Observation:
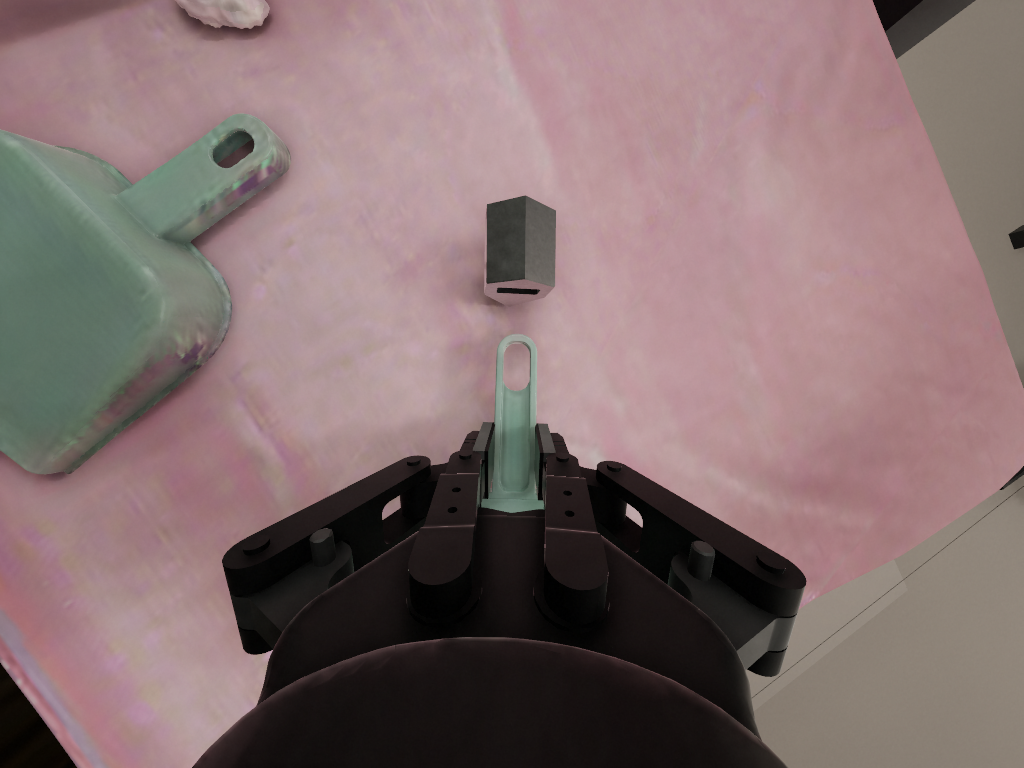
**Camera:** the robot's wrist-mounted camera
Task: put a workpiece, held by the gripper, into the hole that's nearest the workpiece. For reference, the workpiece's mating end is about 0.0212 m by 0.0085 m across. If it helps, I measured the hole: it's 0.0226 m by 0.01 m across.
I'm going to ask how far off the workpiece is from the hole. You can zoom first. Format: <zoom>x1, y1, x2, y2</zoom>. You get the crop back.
<zoom>350, 250, 620, 520</zoom>
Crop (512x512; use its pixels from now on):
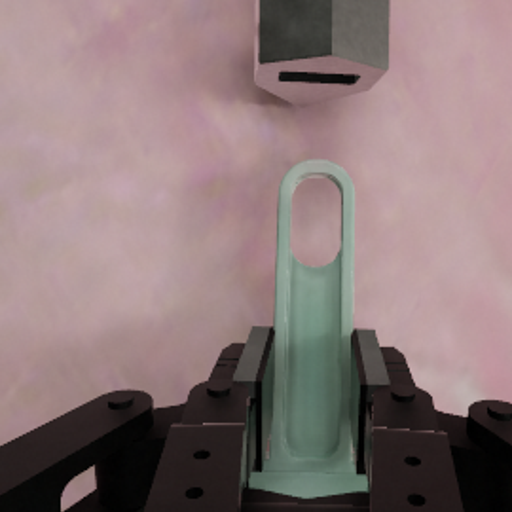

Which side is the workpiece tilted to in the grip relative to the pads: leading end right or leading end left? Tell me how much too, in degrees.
0 degrees

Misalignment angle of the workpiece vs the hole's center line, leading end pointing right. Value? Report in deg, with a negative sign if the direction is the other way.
1

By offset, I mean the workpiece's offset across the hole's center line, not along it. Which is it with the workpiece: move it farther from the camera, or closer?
Move it farther from the camera, 3 mm.

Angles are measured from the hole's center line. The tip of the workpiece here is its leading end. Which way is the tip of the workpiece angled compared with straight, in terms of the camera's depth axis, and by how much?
Away from the camera, 2°

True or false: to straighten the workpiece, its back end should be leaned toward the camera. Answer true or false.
false

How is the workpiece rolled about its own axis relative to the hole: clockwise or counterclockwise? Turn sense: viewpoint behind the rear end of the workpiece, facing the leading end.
counterclockwise
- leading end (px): [317, 161]
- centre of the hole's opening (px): [318, 78]
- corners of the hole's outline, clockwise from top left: [280, 70], [362, 75], [354, 84], [277, 81]
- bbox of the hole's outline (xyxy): [277, 70, 362, 84]
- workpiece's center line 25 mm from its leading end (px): [315, 251]
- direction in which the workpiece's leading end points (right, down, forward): [0.02, -1.00, 0.02]
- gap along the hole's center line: 0.024 m
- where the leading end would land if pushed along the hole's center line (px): [318, 74]
